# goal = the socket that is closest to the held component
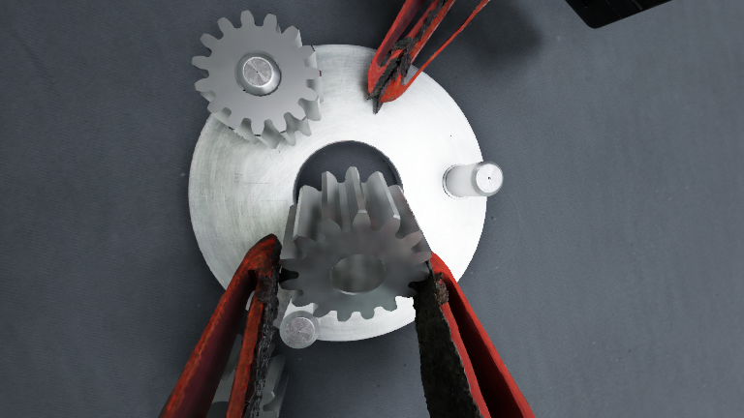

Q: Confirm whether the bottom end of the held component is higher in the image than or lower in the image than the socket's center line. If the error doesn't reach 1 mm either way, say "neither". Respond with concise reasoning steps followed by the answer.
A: Leading end at (350, 221), socket at (350, 196)
Gap along the axis ≈ 29.4 mm
Pushed straight in, it lands at (346, 215)
Its miss has a component of 19.5 px down in the image
Scale that way ≈ 2.16 px/mm
Offset = 19.5 / 2.16 = 9.0 mm
So: Lower
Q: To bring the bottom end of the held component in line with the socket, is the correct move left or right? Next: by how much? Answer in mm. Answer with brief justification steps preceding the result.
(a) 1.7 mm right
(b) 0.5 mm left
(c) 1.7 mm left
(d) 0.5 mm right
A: Leading end at (350, 221), socket at (350, 196)
Gap along the axis ≈ 29.4 mm
Pushed straight in, it lands at (346, 215)
Its miss has a component of 3.7 px left
Scale that way ≈ 2.17 px/mm
Offset = 3.7 / 2.17 = 1.7 mm
So: a
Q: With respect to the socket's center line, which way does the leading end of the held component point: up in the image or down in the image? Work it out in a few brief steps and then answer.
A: Leading end at (350, 221)
20 mm back along its center line: (356, 261)
If it were straight, that would be at (355, 228)
The difference has a component of 35.6 px down in the image
At about 3.49 px/mm, that's 35.6 / 3.49 = 10.2 mm
Its back end leans asin(10.2 / 20) = 31° that way, so its leading end points up in the image
So: Up
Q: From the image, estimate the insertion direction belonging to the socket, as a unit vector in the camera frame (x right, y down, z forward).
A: [-0.15, -0.04, 0.99]
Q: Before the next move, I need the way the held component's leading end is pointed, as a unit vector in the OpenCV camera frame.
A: [-0.15, -0.55, 0.82]
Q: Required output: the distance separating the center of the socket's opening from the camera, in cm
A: 12.2 cm
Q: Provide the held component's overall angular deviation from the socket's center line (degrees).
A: 31 deg
